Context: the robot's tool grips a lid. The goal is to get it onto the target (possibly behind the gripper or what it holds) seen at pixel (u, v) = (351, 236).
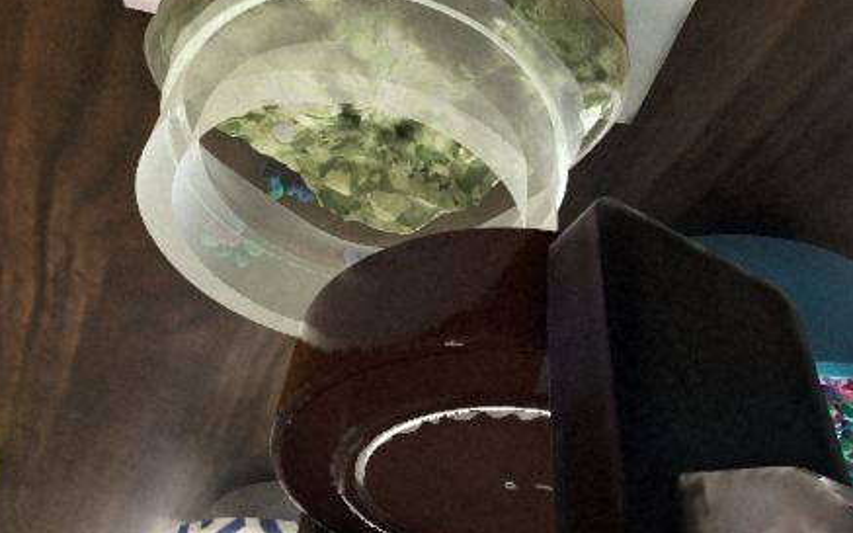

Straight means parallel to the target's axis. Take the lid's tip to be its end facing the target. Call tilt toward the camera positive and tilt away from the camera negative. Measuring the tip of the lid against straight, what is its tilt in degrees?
-3°

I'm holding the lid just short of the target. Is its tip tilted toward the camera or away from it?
Away from the camera.

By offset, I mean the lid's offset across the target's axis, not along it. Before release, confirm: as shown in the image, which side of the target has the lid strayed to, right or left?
Right

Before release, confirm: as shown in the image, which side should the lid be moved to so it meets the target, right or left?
Left

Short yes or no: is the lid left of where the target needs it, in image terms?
No

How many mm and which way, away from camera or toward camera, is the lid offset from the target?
15.0 mm away from the camera.
